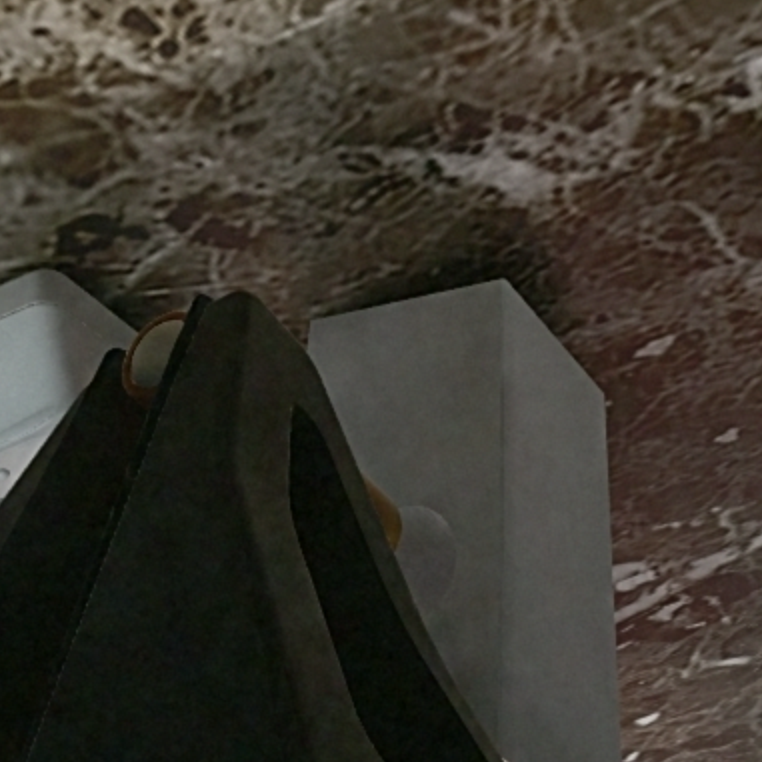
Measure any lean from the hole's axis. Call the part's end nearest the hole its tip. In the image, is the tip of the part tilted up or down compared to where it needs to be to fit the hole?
down
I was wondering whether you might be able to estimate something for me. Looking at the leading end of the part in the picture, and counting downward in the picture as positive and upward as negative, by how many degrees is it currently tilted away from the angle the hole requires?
+2°
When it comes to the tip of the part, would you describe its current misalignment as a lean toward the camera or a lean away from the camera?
Toward
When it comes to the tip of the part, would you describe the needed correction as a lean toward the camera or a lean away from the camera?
Away
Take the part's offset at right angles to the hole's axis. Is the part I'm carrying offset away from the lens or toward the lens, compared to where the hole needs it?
It's offset toward the lens.
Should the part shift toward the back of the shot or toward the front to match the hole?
Toward the back
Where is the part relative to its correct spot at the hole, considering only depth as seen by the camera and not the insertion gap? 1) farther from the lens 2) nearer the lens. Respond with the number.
2
